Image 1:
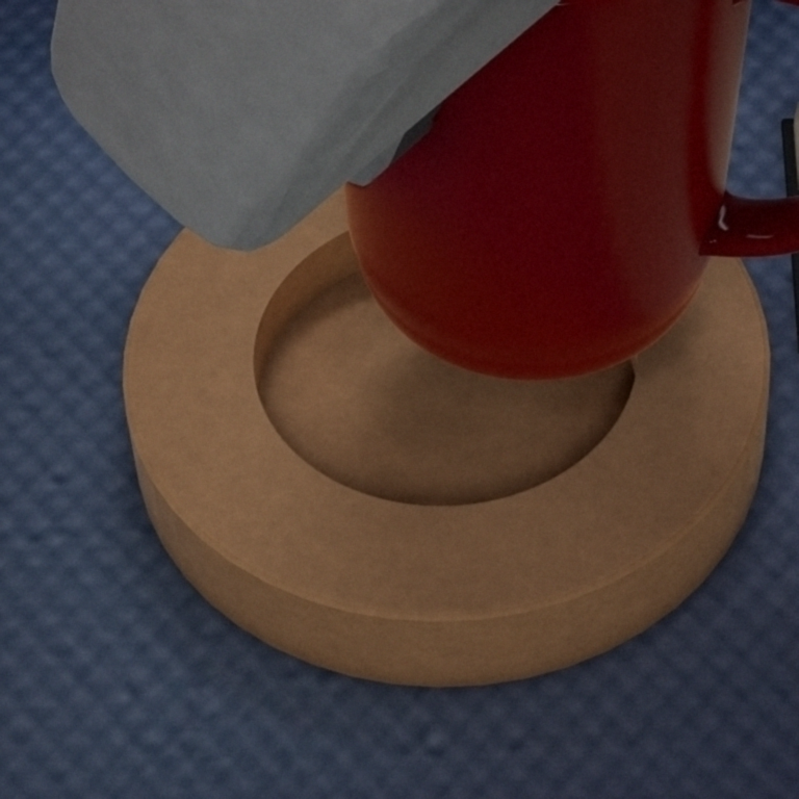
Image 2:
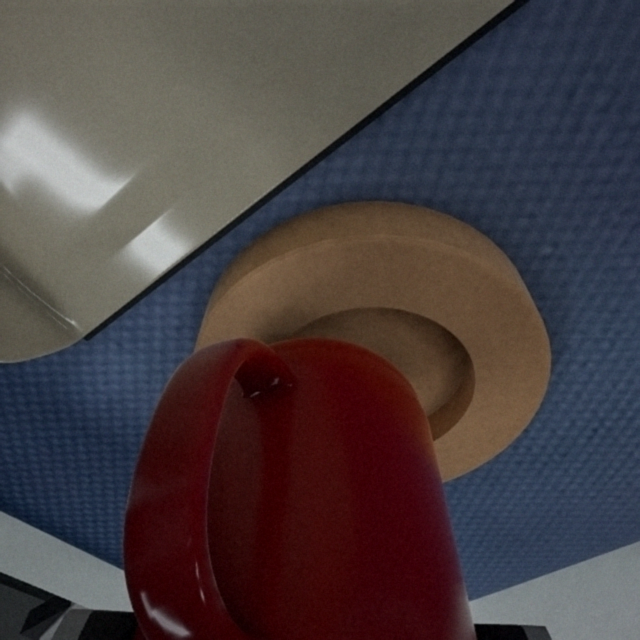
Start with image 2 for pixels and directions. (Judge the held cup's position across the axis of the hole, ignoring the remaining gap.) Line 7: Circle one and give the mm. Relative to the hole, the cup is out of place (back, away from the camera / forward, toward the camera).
Forward, toward the camera, 7 mm
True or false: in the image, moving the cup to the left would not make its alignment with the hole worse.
False
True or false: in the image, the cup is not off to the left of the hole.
False
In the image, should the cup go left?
No
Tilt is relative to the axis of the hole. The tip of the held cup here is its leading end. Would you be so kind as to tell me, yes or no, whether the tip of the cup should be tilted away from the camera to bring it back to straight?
No
